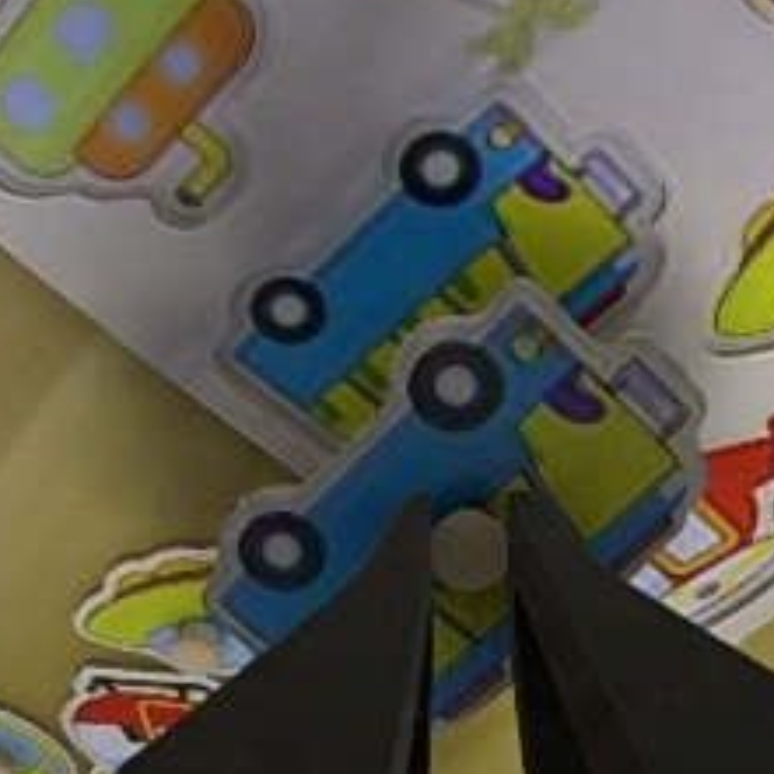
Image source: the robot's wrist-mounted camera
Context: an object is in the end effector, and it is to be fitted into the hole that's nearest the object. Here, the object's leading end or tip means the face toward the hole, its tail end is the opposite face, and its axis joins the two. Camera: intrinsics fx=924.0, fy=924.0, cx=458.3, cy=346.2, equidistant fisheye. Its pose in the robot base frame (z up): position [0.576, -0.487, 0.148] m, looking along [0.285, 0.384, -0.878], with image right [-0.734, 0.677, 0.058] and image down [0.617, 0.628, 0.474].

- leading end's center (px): (463,517)
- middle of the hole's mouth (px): (447,296)
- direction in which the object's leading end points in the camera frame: [-0.04, -0.21, 0.98]
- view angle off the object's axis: 23 degrees
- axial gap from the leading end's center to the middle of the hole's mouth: 32 mm
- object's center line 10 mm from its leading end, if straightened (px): (467,560)
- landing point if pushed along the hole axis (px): (452,405)
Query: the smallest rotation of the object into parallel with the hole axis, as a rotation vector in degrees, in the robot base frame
[-12, 10, 0]
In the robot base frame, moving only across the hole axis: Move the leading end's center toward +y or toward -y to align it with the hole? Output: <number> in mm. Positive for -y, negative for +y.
17
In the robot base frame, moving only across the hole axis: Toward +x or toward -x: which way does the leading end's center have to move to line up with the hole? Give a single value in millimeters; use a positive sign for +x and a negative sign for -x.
-14
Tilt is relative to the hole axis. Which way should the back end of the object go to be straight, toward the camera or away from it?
Away from the camera, by 16°.
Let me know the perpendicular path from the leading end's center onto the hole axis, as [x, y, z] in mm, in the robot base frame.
[-14.3, -16.7, 0.0]
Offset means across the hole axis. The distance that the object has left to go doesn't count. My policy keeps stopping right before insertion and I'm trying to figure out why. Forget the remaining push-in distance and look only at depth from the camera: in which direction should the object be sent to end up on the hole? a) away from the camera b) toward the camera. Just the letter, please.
b
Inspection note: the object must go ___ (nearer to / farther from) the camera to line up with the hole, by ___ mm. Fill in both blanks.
Nearer to, 22 mm
